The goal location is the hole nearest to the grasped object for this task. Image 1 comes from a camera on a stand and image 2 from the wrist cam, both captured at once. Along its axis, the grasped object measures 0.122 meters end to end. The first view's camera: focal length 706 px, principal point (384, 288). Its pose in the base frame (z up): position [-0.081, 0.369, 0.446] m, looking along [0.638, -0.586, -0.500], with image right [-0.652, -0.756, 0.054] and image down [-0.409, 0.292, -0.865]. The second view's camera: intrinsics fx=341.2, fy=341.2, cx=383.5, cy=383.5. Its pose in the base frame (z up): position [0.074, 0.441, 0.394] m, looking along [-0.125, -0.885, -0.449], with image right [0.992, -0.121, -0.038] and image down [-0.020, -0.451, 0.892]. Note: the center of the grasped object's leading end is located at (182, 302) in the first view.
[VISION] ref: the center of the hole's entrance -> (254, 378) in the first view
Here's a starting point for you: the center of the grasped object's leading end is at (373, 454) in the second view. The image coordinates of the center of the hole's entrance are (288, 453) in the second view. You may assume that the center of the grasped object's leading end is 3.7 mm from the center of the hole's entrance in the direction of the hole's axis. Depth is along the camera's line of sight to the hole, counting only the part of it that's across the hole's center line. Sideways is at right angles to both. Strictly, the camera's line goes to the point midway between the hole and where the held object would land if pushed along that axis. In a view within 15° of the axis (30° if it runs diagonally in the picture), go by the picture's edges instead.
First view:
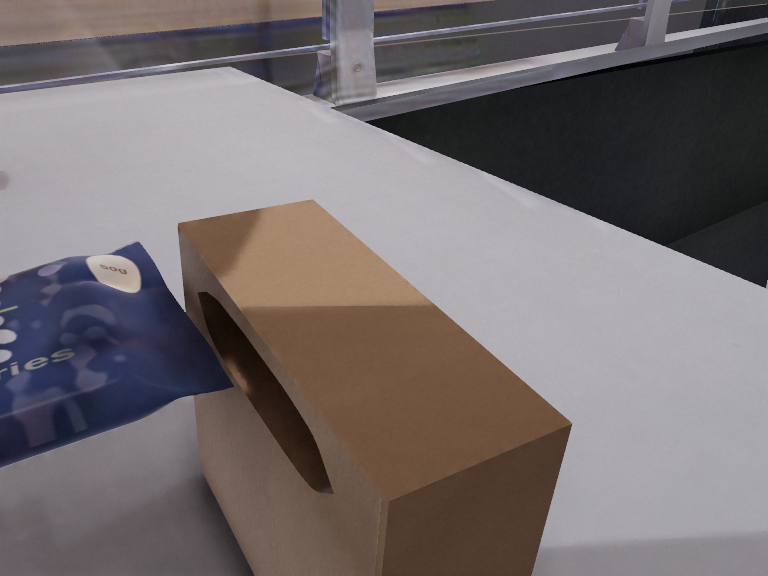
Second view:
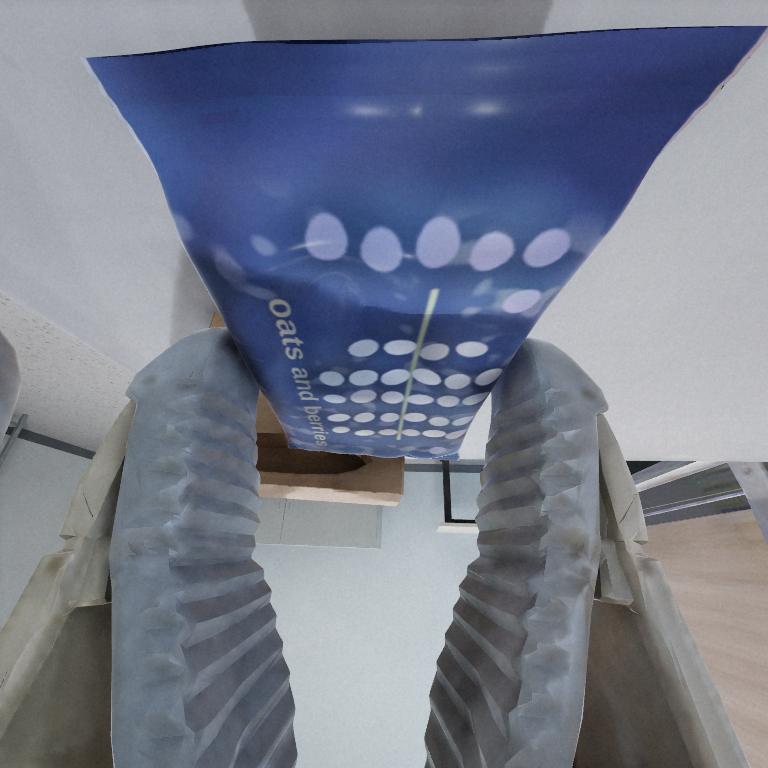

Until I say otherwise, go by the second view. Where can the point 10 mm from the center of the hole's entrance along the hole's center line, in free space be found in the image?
(282, 446)

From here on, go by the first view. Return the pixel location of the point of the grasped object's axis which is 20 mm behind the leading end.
(92, 329)

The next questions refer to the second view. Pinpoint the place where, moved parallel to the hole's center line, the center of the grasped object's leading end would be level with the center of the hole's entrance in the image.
(373, 456)

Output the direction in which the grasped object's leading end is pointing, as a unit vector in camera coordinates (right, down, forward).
[-0.04, 0.51, 0.86]

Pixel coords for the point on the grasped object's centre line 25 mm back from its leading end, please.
(375, 429)

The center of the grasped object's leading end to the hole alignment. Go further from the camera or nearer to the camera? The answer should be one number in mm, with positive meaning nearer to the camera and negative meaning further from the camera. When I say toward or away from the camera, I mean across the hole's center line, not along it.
-14.0

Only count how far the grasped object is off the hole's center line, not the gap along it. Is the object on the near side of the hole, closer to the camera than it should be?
Yes

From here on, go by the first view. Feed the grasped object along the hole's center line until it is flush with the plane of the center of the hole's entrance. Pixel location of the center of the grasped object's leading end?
(197, 299)

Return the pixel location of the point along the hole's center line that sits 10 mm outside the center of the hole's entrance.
(204, 392)

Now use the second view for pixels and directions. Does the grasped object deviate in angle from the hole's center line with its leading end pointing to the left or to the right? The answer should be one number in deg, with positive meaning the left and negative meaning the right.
1.4

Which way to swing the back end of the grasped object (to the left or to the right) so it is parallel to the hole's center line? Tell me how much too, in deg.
1.4 deg left

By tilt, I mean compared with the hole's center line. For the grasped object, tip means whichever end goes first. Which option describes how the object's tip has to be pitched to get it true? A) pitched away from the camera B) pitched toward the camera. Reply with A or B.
A

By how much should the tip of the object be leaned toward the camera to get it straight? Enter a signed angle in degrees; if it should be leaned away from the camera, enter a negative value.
-3.7°
